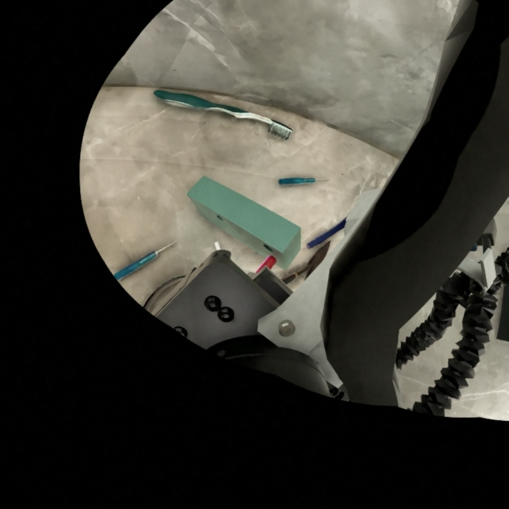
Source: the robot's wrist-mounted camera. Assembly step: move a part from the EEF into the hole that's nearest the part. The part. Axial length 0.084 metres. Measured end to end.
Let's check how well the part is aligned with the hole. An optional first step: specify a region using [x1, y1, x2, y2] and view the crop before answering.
[240, 210, 340, 310]
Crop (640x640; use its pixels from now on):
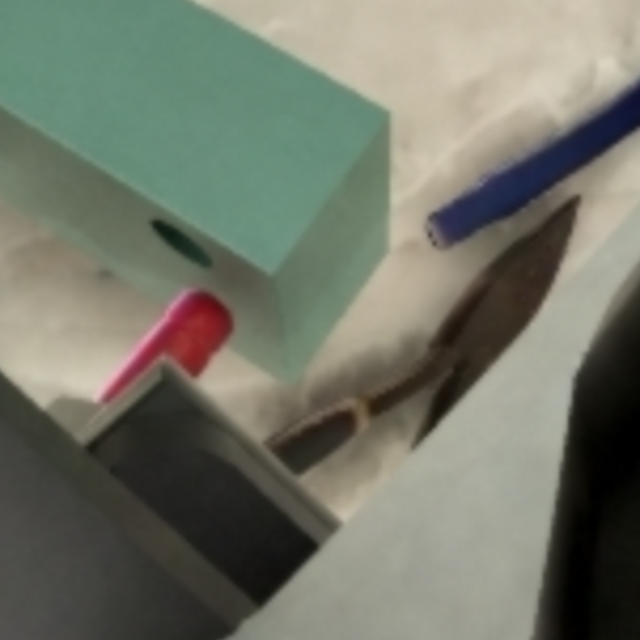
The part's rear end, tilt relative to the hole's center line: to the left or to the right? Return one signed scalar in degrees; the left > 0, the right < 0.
2
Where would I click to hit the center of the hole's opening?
(181, 243)
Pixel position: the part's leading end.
(218, 299)
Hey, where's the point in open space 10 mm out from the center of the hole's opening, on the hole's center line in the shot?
(134, 306)
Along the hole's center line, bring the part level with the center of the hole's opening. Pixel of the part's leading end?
(229, 284)
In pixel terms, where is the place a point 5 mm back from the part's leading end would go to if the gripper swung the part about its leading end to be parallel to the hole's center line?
(195, 330)
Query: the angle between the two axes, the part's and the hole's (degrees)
5°
